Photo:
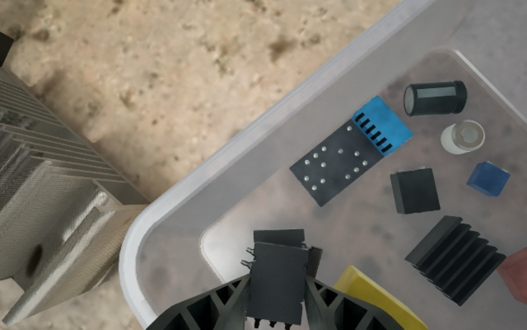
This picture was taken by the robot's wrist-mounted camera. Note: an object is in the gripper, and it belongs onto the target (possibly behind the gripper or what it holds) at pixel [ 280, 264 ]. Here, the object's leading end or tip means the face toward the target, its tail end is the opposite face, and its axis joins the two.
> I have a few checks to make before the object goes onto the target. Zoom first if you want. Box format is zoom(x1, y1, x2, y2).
zoom(180, 150, 360, 330)
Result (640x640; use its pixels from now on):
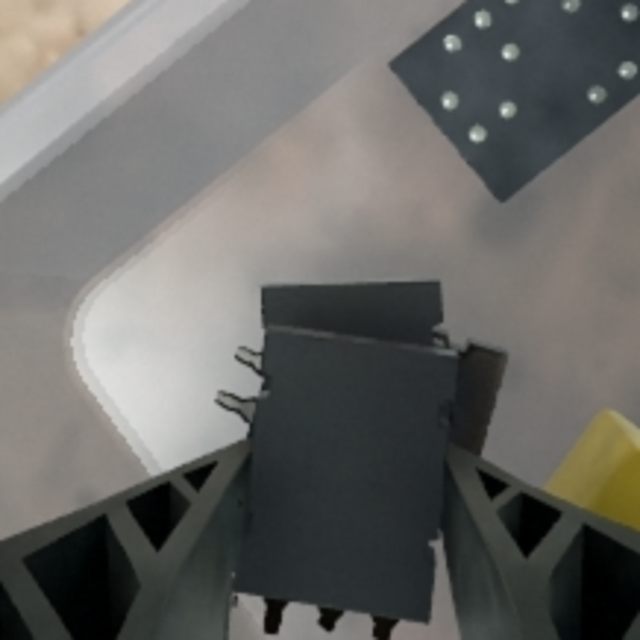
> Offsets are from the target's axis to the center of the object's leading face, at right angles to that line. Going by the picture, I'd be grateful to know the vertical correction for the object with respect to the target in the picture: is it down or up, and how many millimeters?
Up, 5.1 mm
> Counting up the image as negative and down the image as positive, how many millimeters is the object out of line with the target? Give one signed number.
+5.1 mm
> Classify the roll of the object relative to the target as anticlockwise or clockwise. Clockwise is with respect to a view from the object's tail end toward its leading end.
Clockwise
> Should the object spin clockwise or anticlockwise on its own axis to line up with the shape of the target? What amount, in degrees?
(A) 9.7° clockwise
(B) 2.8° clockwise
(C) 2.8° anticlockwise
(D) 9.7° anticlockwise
D
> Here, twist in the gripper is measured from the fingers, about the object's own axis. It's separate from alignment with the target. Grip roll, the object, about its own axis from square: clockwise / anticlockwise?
Clockwise
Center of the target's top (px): (356, 405)
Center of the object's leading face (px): (347, 462)
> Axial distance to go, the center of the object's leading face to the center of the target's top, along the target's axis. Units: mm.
Unclear from nearly end-on: probably 0 to 5 mm. A side view would settle it.
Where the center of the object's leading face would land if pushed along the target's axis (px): (349, 454)
